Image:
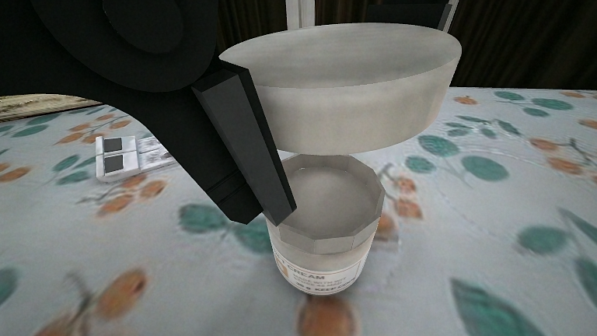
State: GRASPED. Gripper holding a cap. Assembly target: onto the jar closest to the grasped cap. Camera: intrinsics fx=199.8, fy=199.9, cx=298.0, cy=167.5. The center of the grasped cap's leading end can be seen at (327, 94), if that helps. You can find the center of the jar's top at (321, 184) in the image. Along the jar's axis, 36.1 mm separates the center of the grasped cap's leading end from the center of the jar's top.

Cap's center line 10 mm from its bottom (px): (327, 55)
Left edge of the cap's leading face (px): (236, 98)
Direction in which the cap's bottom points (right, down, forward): [0.09, 0.73, 0.67]
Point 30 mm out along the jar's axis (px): (324, 114)
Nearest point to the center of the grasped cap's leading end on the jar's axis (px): (325, 94)
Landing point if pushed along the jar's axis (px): (322, 185)
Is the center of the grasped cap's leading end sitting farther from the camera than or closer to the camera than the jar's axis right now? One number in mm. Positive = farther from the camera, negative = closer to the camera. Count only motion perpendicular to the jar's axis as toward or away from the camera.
0
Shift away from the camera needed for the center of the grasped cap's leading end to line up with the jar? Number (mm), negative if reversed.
0
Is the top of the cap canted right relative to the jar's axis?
No
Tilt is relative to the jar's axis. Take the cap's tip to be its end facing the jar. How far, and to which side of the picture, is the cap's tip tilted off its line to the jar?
2° to the right
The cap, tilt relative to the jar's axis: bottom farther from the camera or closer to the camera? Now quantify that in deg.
3 deg farther
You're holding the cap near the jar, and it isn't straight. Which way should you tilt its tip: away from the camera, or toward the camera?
toward
